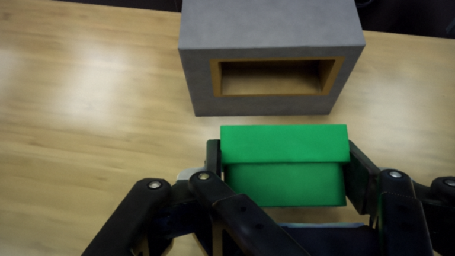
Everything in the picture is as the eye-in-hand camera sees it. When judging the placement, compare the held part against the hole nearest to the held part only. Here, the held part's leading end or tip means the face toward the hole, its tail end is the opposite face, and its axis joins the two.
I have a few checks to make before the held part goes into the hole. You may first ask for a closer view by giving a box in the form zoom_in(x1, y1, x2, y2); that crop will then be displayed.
zoom_in(120, 0, 370, 250)
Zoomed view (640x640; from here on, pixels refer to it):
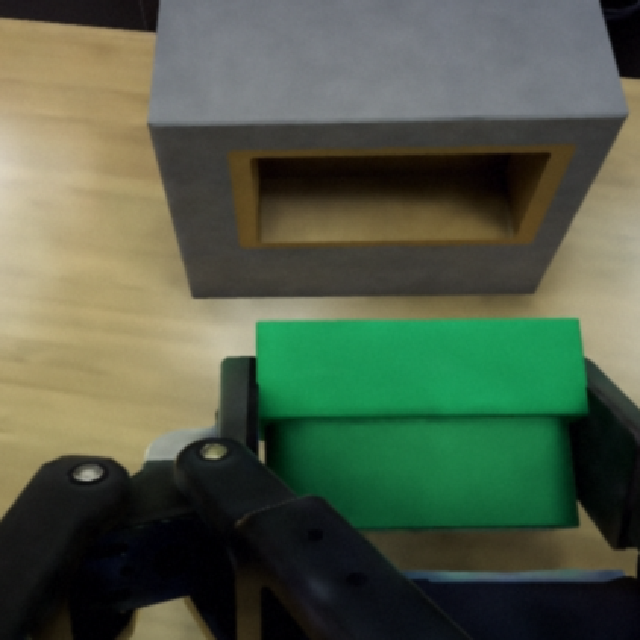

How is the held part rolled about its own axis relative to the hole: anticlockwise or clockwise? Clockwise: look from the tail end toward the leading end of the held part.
clockwise

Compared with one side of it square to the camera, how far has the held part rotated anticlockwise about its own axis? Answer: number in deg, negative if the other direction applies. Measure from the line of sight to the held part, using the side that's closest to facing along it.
-11

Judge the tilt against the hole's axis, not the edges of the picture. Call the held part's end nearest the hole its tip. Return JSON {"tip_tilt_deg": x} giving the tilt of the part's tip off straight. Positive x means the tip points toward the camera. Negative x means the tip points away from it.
{"tip_tilt_deg": 11}

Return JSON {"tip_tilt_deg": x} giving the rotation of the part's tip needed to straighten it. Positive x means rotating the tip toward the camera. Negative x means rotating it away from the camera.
{"tip_tilt_deg": -11}
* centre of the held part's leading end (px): x=404, y=340
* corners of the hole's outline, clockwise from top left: x=249, y=157, x=552, y=152, x=515, y=238, x=257, y=242
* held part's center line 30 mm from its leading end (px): x=413, y=484
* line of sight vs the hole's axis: 54 deg
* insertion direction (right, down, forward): [0.00, -0.89, 0.46]
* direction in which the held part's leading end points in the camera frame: [-0.01, -0.96, 0.28]
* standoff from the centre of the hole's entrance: 36.4 mm
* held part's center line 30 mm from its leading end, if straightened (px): x=416, y=478
